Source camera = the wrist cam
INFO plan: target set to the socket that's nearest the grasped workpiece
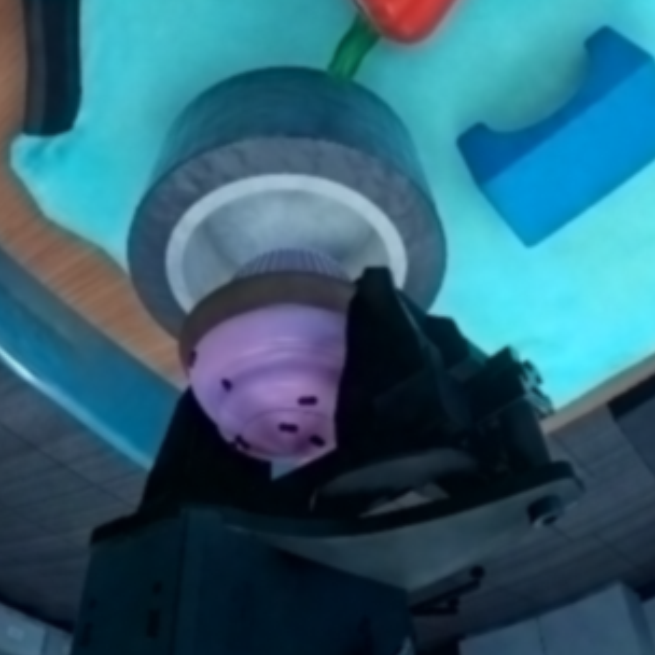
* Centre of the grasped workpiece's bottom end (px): (291, 290)
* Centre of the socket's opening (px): (286, 276)
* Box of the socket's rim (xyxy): [181, 189, 389, 345]
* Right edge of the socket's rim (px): (390, 276)
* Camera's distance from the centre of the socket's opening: 15.8 cm
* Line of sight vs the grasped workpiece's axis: 42 deg
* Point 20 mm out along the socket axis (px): (284, 332)
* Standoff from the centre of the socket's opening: 1.4 mm
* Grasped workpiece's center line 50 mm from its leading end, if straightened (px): (289, 454)
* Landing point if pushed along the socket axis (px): (291, 287)
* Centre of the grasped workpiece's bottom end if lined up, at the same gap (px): (286, 279)

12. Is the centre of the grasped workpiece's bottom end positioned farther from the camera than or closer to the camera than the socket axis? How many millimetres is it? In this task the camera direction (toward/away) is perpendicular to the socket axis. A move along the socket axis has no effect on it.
Farther, 3.9 mm

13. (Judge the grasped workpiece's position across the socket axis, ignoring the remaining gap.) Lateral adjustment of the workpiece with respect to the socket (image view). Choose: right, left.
Left

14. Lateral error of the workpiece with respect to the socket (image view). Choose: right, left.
Right
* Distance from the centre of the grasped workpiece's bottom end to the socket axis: 4.1 mm
